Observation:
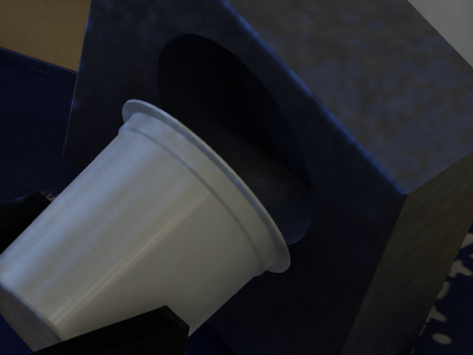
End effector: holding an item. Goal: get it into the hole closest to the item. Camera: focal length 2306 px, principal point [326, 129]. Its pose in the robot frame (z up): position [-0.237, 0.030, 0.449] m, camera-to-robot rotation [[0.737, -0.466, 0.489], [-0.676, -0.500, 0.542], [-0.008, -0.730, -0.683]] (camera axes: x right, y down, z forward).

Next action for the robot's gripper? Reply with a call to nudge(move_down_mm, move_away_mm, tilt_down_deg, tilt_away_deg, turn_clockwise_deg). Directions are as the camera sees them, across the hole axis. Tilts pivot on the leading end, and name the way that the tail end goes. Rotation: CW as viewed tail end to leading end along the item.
nudge(-5.0, -2.6, -12, -12, 0)
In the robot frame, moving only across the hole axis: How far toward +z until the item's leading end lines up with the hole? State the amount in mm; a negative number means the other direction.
+5.2
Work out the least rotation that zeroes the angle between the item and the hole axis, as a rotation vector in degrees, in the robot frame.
[0, 16, -2]
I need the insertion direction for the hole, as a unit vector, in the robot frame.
[1.00, 0.00, 0.00]
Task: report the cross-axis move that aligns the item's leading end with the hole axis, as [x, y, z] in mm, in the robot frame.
[0.0, 2.2, 5.2]
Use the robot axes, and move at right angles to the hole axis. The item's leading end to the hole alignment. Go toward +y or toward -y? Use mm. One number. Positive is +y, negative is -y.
+2.2
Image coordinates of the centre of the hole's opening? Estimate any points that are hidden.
[232, 141]
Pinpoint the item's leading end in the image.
[207, 185]
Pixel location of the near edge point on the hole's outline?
[281, 110]
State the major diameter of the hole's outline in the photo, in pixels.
238
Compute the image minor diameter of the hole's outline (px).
109
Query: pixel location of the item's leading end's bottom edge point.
[287, 270]
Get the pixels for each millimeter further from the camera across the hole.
2.2
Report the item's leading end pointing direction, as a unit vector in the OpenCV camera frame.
[0.68, -0.67, 0.30]
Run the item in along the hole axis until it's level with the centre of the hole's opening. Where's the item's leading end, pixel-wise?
[240, 164]
